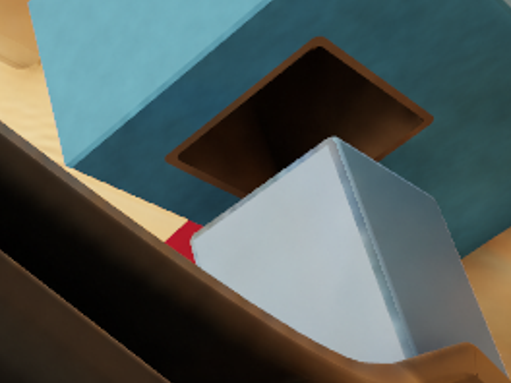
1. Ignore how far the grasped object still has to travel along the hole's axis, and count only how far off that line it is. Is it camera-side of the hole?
No.
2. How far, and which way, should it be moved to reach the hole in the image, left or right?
2.5 mm right
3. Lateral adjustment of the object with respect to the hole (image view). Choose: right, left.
Right
